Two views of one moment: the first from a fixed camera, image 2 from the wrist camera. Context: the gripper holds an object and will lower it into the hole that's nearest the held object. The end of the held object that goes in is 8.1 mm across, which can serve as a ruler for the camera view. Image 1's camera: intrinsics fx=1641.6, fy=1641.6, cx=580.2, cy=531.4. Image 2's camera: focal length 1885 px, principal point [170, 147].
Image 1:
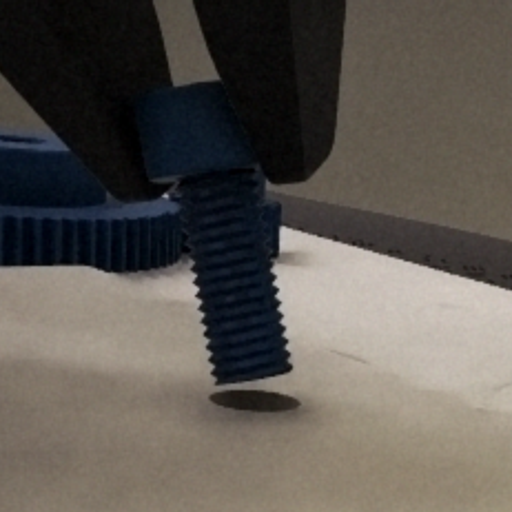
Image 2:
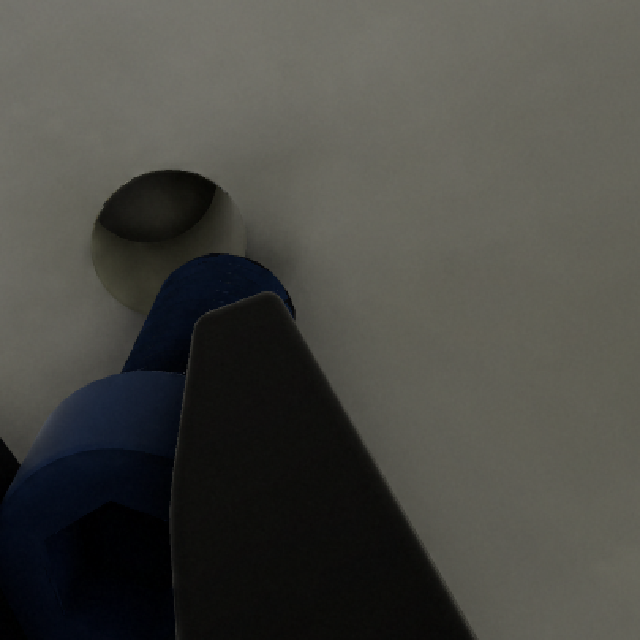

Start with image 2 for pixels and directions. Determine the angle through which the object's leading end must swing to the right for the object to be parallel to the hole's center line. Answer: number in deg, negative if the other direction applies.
-16.3
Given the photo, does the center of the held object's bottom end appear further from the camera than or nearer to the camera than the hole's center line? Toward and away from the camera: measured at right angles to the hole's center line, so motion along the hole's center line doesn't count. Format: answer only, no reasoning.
further
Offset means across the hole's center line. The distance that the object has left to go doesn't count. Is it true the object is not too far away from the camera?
No
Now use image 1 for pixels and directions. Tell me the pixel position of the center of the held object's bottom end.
[253, 377]
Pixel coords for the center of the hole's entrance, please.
[255, 399]
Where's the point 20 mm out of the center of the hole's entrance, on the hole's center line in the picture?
[265, 203]
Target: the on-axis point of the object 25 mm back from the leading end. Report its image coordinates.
[205, 121]
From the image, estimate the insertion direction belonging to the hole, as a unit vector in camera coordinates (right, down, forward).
[-0.11, 0.95, 0.30]
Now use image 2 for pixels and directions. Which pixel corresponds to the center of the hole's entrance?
[169, 244]
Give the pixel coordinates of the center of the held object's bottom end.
[225, 314]
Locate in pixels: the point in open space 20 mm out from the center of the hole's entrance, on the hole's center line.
[207, 377]
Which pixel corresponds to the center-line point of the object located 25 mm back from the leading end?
[139, 539]
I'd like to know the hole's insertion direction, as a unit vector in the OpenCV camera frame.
[-0.09, -0.27, 0.96]
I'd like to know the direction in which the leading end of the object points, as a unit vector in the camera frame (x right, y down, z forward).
[0.18, -0.33, 0.93]
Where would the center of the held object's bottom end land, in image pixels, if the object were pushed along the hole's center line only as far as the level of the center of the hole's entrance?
[219, 294]
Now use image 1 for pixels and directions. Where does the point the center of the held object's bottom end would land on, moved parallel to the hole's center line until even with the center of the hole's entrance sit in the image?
[251, 410]
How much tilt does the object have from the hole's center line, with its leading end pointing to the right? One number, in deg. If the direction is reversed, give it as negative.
13.5
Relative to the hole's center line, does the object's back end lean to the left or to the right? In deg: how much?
left, 13.5 deg
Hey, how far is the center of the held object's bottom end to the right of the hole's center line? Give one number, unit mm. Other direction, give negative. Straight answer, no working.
-0.3
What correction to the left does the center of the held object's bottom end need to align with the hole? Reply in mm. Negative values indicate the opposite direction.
-0.3
